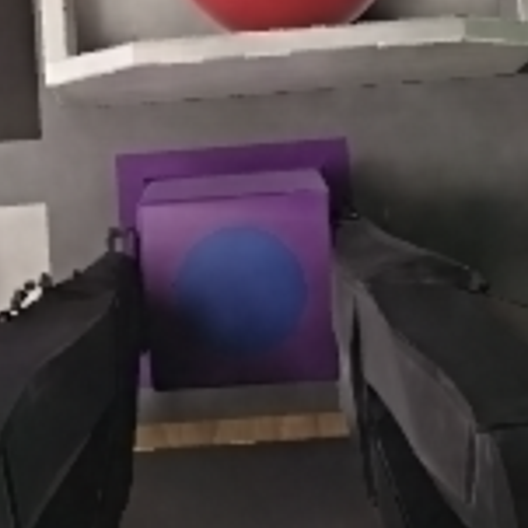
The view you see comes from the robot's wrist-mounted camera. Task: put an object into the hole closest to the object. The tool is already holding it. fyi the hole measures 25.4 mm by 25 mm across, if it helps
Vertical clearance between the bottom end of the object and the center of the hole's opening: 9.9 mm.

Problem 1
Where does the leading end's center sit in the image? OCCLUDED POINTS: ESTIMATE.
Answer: (239, 258)
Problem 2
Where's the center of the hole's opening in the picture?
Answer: (239, 263)
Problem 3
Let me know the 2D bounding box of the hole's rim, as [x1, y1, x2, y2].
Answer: [141, 166, 339, 360]
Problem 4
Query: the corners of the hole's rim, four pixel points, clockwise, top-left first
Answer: (141, 177), (326, 166), (339, 350), (151, 360)
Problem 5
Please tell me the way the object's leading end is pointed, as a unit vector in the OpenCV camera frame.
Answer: [0.06, -0.07, 1.00]
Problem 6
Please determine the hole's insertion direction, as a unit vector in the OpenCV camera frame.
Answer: [0.06, 0.14, 0.99]
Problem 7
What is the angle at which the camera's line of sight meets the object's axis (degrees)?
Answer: 10
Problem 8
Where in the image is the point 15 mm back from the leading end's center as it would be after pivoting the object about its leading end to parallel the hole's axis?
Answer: (240, 254)
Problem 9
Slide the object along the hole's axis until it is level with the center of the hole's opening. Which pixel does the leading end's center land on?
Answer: (239, 261)
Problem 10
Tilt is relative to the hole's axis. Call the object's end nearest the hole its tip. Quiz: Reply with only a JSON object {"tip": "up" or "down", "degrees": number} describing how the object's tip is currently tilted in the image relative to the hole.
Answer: {"tip": "up", "degrees": 12}
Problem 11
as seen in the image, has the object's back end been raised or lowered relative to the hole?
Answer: it's been lowered.
